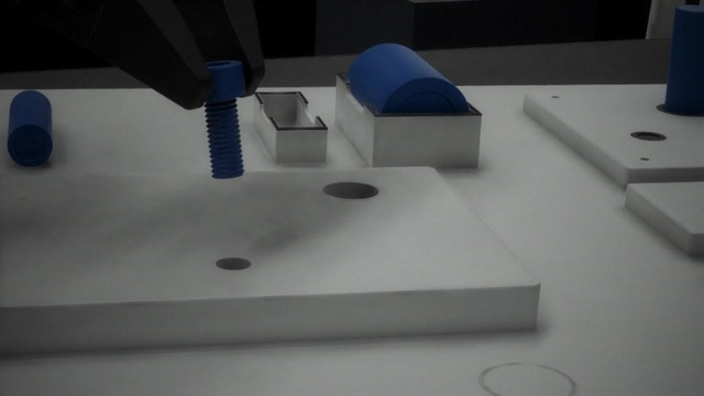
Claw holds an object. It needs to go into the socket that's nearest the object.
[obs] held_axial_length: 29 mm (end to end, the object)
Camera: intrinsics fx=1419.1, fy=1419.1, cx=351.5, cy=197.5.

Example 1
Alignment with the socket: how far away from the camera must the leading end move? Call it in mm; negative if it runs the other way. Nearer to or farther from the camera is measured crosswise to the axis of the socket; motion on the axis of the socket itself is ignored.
-4
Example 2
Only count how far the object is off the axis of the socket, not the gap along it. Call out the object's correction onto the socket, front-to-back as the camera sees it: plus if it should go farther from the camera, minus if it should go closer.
-4 mm
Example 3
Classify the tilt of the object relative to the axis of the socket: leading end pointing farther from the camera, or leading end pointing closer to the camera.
closer
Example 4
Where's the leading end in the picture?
[228, 175]
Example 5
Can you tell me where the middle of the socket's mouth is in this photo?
[233, 263]
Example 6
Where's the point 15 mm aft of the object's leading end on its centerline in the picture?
[222, 117]
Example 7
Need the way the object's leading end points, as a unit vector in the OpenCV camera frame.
[0.08, 0.97, 0.24]
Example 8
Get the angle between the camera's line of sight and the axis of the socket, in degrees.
70
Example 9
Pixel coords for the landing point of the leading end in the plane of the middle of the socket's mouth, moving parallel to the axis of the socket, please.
[226, 258]
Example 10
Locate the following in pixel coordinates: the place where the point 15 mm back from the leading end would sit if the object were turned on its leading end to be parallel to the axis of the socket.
[229, 118]
